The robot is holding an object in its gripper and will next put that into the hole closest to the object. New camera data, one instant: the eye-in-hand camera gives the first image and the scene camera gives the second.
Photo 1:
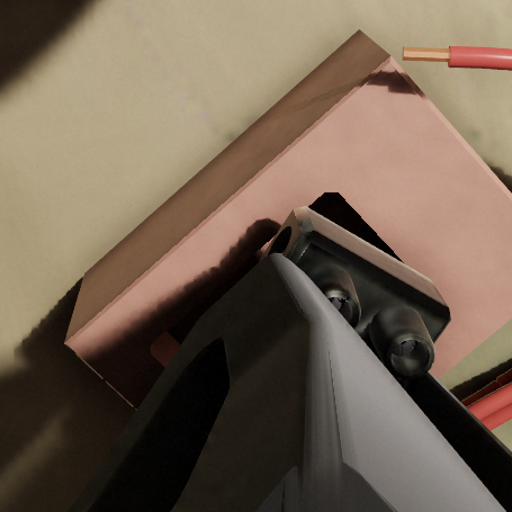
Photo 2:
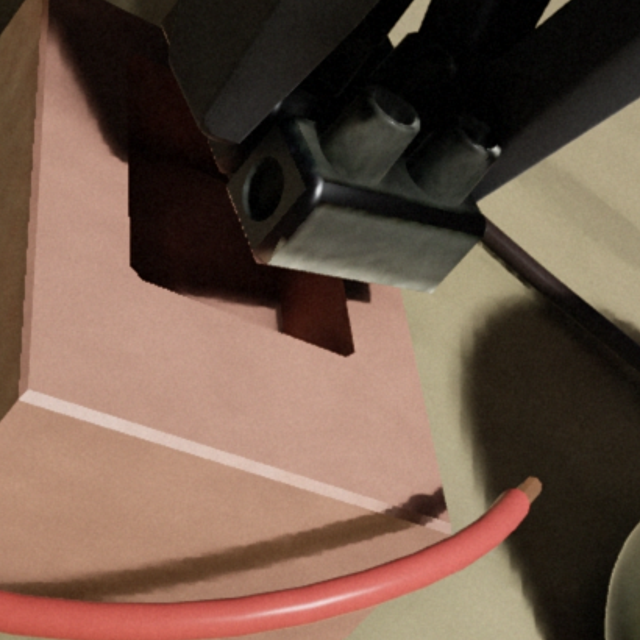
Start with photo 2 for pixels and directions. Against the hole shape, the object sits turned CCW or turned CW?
CCW
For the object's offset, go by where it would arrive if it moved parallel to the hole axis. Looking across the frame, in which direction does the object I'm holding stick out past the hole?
To the right.
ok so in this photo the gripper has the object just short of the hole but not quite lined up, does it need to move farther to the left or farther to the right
farther to the left
